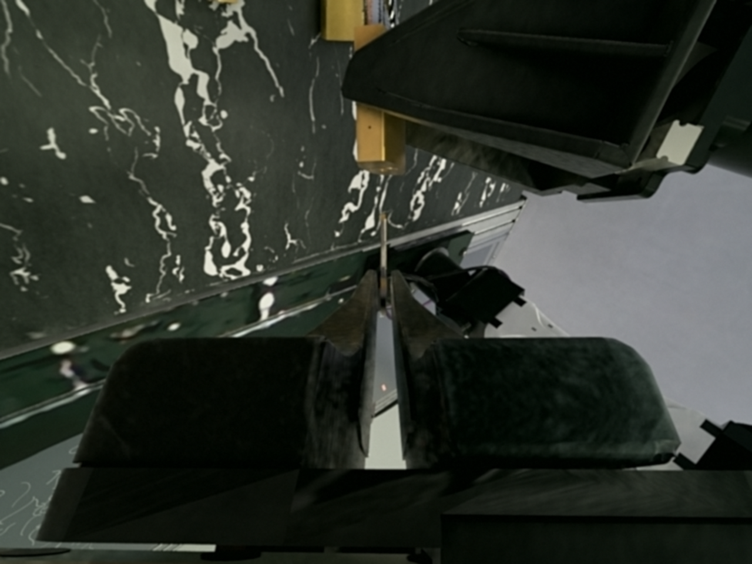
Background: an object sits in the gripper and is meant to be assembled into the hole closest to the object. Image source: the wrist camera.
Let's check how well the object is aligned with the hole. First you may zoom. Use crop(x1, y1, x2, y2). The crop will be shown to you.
crop(320, 120, 490, 290)
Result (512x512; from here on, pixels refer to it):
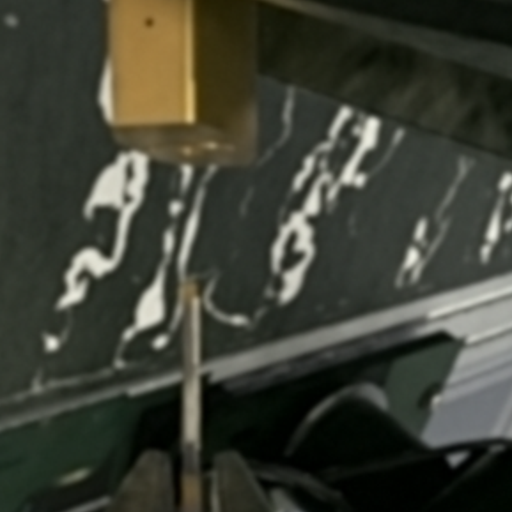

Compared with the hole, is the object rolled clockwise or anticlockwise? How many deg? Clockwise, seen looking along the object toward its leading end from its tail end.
Clockwise, 8°
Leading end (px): (189, 283)
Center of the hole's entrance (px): (191, 151)
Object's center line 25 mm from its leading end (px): (190, 469)
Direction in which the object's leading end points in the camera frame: [-0.01, -0.98, -0.21]
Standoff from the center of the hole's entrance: 16.7 mm
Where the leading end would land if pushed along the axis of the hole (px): (187, 151)
